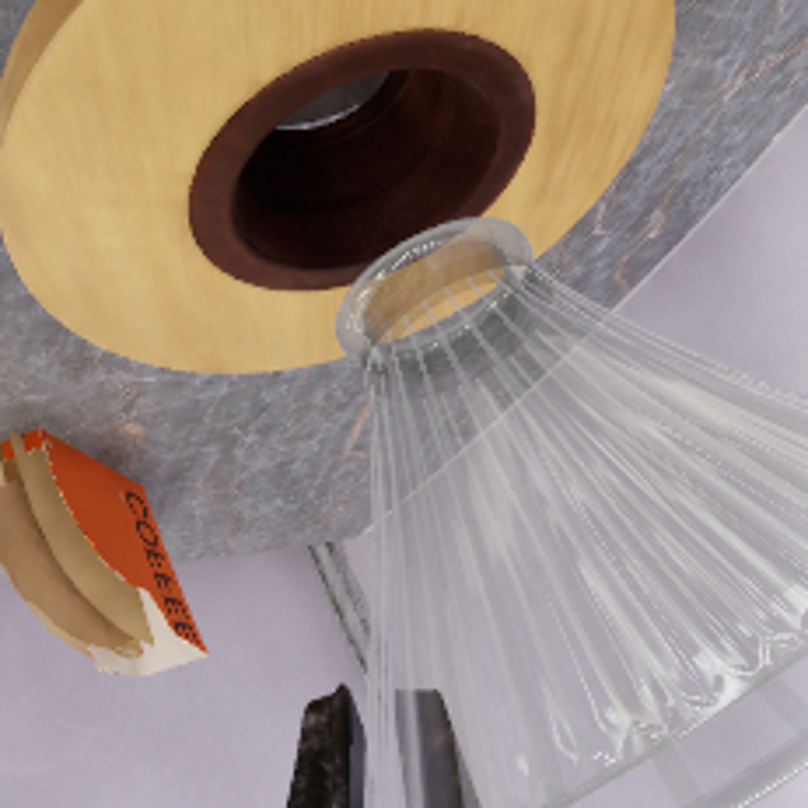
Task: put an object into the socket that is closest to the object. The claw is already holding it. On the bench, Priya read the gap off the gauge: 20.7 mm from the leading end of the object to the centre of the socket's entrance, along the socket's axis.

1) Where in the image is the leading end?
(432, 290)
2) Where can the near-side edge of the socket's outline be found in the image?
(328, 92)
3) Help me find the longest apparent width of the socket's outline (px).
280
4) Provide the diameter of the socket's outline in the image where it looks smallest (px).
169
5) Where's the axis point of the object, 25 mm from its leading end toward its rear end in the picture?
(512, 417)
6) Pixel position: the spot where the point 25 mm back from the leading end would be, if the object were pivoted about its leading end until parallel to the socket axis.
(506, 424)
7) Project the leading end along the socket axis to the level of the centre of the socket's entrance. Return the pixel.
(382, 194)
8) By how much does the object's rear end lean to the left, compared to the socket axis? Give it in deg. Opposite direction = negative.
-3
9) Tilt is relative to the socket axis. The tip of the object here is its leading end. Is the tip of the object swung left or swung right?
It's swung left.
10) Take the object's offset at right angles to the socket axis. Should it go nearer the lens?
Yes
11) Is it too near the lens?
No
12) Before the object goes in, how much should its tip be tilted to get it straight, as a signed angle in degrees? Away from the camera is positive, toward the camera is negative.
-2°
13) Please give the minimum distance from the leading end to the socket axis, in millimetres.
5.2
